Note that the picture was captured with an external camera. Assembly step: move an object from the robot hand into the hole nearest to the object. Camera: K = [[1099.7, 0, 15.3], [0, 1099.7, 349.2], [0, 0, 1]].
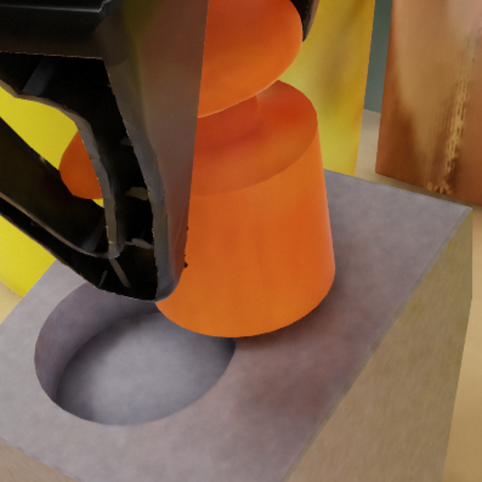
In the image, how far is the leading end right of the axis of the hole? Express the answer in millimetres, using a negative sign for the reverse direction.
22
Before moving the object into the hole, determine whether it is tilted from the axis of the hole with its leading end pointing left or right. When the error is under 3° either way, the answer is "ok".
Left
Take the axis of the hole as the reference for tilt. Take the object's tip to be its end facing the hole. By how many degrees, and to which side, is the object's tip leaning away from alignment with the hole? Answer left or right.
4 degrees, left
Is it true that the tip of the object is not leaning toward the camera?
No
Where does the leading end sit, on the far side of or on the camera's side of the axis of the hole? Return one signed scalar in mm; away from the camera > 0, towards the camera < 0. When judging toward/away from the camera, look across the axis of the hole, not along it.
7
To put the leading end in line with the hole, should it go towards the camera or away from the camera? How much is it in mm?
Towards, 7 mm
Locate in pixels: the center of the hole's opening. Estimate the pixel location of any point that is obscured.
(133, 340)
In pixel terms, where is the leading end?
(239, 271)
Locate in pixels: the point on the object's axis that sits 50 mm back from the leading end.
(209, 25)
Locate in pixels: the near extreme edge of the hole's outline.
(152, 422)
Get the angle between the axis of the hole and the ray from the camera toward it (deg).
41°
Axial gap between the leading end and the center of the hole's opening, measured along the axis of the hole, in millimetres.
2 mm
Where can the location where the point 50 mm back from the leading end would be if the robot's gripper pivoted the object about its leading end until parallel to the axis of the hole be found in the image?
(189, 46)
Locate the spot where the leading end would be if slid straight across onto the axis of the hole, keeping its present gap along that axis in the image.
(130, 332)
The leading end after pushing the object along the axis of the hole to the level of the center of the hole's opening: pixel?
(241, 280)
